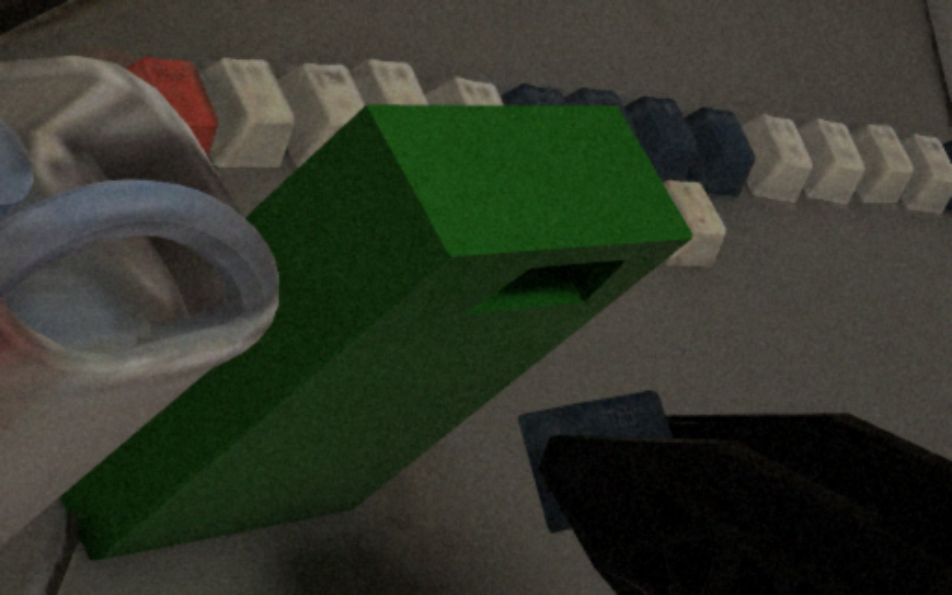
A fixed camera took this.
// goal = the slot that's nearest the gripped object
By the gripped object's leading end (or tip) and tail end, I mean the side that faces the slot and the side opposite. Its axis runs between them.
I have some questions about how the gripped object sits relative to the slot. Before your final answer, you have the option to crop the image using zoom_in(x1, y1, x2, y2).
zoom_in(410, 200, 690, 480)
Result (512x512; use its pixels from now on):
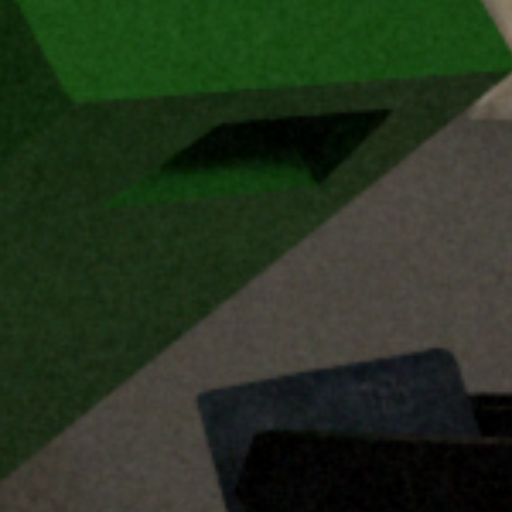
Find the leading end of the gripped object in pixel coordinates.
(335, 363)
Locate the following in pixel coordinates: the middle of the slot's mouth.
(260, 156)
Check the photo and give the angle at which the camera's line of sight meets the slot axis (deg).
74°
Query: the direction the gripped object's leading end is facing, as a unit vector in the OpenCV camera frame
[-0.25, -0.96, 0.10]
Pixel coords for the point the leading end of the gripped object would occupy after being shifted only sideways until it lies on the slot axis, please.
(349, 313)
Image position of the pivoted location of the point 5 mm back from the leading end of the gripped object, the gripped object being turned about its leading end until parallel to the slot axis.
(364, 414)
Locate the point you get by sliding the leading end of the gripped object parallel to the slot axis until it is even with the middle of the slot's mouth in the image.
(249, 210)
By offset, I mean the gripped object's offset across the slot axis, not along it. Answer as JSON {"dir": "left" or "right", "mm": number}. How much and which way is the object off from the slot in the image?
{"dir": "left", "mm": 3.0}
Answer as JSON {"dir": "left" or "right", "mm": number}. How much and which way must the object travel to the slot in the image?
{"dir": "right", "mm": 3.0}
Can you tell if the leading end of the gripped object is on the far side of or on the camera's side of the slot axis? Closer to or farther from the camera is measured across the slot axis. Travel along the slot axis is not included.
Far side
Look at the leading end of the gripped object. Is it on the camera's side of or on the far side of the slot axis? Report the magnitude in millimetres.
Far side, 12.4 mm
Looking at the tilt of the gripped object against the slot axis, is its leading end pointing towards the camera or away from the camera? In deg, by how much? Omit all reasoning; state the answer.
Towards, 10°
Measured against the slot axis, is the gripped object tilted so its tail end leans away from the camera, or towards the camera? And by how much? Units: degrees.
Away, 10°
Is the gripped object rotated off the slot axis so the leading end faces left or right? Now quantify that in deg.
Right, 15°
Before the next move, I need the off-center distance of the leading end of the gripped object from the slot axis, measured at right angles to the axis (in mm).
12.8 mm
